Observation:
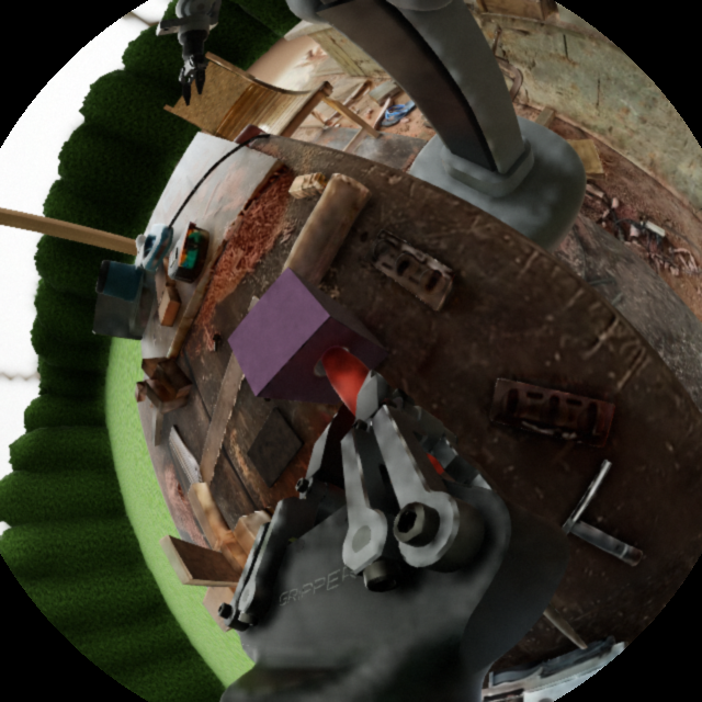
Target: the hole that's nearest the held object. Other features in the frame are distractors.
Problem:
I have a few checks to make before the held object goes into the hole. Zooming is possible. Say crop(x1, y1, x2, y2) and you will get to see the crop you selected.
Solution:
crop(270, 300, 380, 410)
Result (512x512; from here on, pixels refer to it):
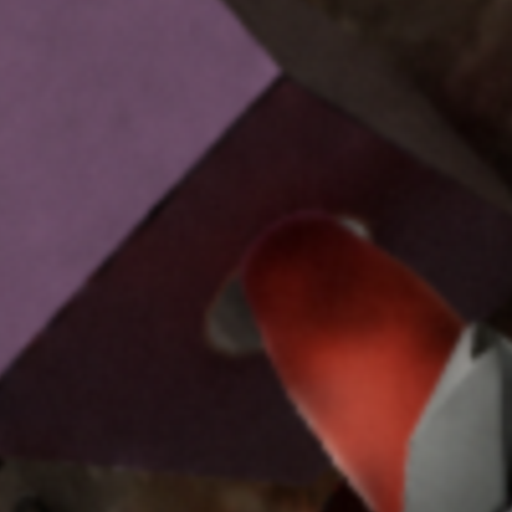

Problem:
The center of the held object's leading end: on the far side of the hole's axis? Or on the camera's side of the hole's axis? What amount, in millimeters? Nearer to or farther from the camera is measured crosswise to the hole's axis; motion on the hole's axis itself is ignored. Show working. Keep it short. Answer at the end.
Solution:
Leading end at (286, 252), hole at (290, 287)
Gap along the axis ≈ 0.5 mm
Pushed straight in, it lands at (284, 249)
Its miss has a component of 33.3 px towards the camera
Scale that way ≈ 3.7 px/mm
Offset = 33.3 / 3.7 = 9.0 mm
Final answer: 9.0 mm to the camera's side

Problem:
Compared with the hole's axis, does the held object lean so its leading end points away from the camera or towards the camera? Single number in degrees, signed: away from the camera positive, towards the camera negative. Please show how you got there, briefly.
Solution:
If it were straight, the held object would be seen about 61° from end-on
It's seen about 58° from end-on
Its rear end leans 61 - 58 = 3° towards the camera, so its leading end points away from the camera
Final answer: 3

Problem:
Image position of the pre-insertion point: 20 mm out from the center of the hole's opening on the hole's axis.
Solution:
(378, 401)

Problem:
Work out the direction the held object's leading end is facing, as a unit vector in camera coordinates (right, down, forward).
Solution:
[-0.57, -0.65, 0.50]

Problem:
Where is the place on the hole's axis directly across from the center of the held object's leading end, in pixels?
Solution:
(292, 289)

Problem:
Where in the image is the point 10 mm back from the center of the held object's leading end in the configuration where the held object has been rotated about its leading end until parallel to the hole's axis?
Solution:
(331, 310)

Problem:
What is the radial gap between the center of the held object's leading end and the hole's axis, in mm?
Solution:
9.3
